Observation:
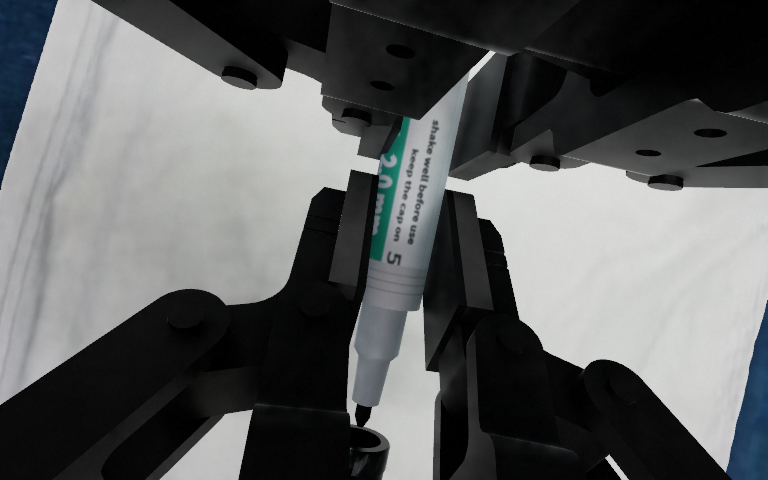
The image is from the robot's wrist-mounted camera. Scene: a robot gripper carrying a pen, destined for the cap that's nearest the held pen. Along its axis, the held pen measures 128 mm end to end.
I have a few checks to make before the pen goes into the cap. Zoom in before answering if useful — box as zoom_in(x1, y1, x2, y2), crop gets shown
zoom_in(260, 300, 430, 470)
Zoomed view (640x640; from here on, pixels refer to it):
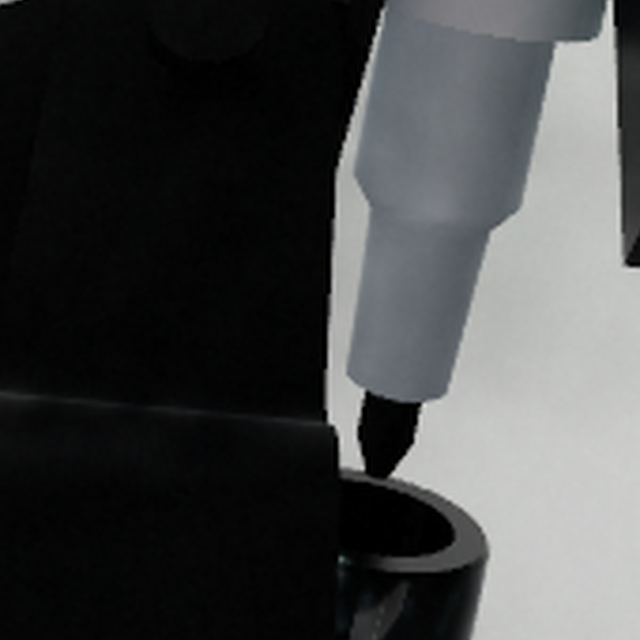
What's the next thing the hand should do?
Swing the pen's rear end 5.5° away from the viewer, pivoting on its leading end. Shift the pen 2 mm toward the viewer. Then slide it straight in.
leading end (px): (377, 475)
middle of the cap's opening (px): (366, 516)
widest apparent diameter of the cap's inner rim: 180 px
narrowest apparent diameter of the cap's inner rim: 69 px
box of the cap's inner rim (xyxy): [278, 478, 454, 557]
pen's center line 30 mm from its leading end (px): (469, 29)
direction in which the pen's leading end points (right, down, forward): [-0.20, 0.98, 0.07]
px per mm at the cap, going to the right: 15.6
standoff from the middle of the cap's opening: 2 mm
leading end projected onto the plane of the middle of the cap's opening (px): (370, 507)
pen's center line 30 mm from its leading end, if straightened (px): (472, 23)
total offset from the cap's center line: 2 mm
